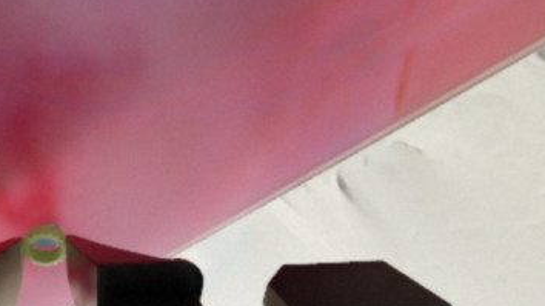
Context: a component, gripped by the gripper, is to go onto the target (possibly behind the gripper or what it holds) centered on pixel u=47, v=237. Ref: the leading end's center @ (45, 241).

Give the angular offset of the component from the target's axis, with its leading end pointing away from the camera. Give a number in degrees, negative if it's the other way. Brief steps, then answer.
Leading end at (45, 241)
10 mm back along its center line: (44, 255)
If it were straight, that would be at (50, 255)
The difference has a component of 1.4 px toward the camera
At about 1.51 px/mm, that's 1.4 / 1.51 = 0.9 mm
Its tail end leans asin(0.9 / 10) = 5° that way, so its leading end points away from the camera
=> 5
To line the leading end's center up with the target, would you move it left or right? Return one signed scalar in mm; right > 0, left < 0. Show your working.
Leading end at (45, 241), target at (47, 237)
Gap along the axis ≈ 4.0 mm
Pushed straight on, it lands at (43, 235)
Its miss has a component of 2.8 px left
Scale that way ≈ 2.08 px/mm
Offset = 2.8 / 2.08 = 1.3 mm
=> 1.3
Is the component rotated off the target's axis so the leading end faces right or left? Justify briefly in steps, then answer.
Leading end at (45, 241)
10 mm back along its center line: (44, 255)
If it were straight, that would be at (50, 255)
The difference has a component of 5.1 px left
At about 2.22 px/mm, that's 5.1 / 2.22 = 2.3 mm
Its tail end leans asin(2.3 / 10) = 13° that way, so its leading end points right
=> right
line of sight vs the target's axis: 44°
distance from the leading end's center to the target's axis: 2.4 mm
